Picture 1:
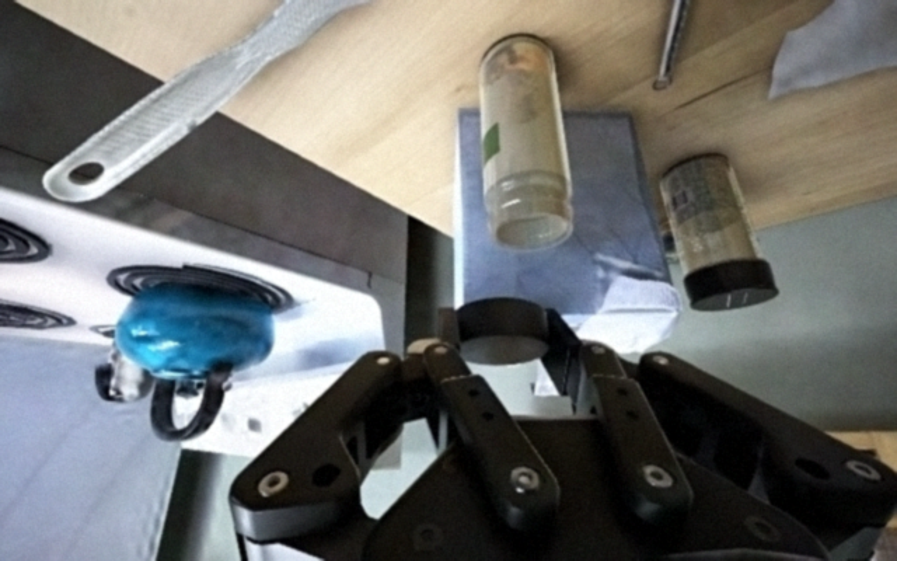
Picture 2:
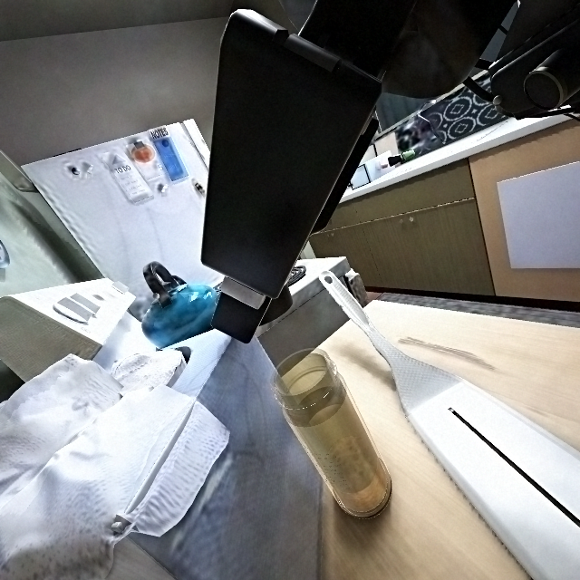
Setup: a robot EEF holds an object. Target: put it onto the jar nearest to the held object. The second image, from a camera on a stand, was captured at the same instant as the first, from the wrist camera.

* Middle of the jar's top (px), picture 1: (530, 234)
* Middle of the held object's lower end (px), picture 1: (498, 317)
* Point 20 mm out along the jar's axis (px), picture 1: (534, 276)
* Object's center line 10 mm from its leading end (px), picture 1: (499, 339)
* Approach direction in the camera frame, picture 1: [-0.01, -0.93, 0.36]
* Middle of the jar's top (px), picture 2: (299, 369)
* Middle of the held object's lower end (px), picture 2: (259, 311)
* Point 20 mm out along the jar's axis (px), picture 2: (283, 341)
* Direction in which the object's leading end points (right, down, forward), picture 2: [0.29, 0.90, 0.33]
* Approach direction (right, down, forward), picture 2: [0.43, 0.85, 0.31]
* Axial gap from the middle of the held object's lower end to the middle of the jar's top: 35.3 mm
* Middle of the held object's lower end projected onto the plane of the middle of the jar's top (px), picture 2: (285, 357)
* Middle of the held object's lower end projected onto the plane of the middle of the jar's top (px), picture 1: (494, 246)
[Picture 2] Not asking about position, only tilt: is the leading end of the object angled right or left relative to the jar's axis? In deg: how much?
8.0° left
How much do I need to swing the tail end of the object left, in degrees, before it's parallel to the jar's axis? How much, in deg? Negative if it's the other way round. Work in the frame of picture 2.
+8.0
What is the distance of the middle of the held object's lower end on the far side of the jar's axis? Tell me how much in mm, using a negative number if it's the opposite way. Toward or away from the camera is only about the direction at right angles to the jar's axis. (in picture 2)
+18.4
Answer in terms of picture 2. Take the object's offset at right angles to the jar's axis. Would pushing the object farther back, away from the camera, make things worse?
Yes
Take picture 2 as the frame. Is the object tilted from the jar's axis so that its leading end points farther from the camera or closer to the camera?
Farther
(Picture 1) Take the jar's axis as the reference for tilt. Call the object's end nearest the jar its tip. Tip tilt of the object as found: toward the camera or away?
As found, the tip is tilted 8.4° away from the camera.
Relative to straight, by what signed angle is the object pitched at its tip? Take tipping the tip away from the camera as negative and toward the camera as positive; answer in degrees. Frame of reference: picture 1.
-8.4°
